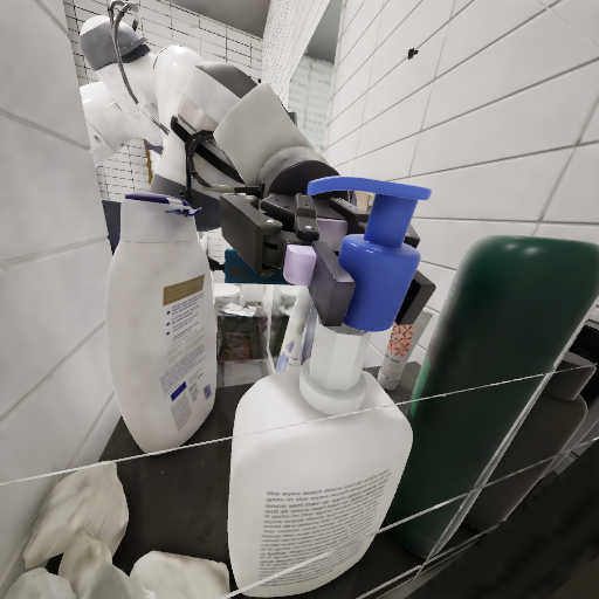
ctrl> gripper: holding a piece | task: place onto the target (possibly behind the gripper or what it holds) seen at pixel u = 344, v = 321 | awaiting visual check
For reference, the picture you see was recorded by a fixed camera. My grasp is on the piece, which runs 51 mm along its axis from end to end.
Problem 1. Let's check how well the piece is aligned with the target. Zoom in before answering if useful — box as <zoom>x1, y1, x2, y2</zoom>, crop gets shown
<zoom>270, 140, 480, 350</zoom>
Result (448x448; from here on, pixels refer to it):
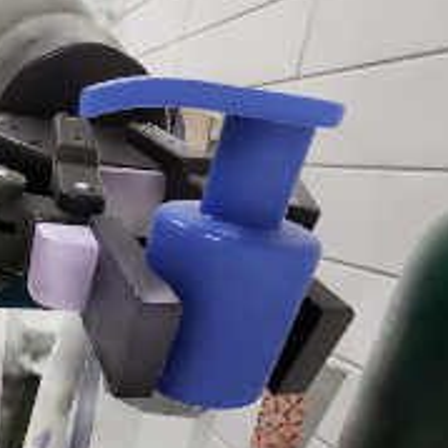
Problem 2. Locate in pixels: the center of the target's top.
(157, 387)
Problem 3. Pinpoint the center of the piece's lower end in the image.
(190, 364)
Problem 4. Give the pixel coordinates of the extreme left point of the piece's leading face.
(121, 345)
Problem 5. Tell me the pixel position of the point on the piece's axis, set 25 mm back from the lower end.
(227, 253)
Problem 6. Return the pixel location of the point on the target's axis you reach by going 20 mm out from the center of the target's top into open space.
(177, 296)
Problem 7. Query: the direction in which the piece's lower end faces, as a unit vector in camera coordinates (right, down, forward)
[-0.13, 0.86, 0.50]
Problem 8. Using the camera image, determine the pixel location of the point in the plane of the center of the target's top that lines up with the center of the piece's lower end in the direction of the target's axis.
(186, 384)
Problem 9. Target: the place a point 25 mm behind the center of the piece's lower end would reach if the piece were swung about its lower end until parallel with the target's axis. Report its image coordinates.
(218, 247)
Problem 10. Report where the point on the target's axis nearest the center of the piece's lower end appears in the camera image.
(162, 367)
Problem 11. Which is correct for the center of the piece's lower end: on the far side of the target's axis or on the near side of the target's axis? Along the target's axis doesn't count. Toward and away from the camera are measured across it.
far side
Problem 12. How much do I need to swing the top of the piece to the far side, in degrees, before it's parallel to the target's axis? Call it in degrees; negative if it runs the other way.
9
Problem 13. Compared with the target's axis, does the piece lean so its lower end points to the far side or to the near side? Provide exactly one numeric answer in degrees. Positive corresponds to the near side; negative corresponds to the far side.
-9
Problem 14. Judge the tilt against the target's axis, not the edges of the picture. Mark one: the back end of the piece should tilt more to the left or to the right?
left
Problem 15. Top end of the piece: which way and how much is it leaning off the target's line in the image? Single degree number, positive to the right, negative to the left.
4°
